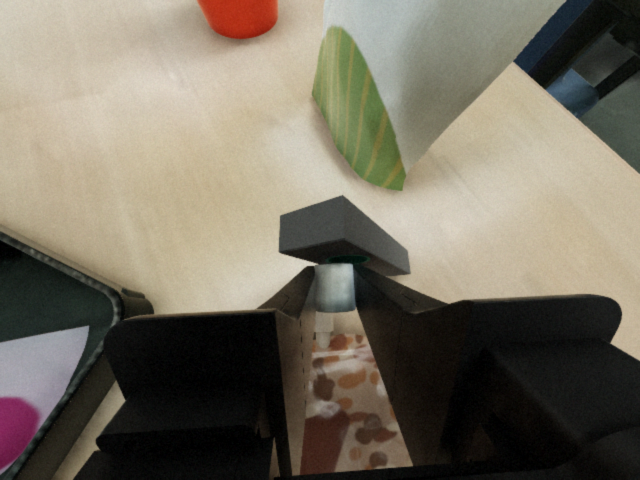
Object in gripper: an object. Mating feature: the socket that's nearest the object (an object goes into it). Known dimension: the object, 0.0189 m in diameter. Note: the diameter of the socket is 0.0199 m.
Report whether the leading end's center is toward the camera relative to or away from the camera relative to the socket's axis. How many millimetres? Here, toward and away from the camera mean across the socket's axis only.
Hard to tell from this view: somewhere between 12.0 mm toward and 2.0 mm toward. I'd look again from closer, or from another side.
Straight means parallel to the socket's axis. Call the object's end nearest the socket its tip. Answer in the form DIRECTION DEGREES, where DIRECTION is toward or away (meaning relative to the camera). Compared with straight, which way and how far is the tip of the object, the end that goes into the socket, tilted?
toward 6
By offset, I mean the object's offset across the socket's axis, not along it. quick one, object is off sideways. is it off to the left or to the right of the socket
to the left
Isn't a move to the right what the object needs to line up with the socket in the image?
Yes
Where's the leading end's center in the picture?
x=333, y=264
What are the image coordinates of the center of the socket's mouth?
x=347, y=260
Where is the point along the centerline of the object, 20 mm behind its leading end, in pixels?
x=335, y=307
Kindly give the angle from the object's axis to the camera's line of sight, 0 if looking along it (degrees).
84°
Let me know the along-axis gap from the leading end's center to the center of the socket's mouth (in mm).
3.0 mm
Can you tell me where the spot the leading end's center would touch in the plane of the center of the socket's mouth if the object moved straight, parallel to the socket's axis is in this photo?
x=333, y=258
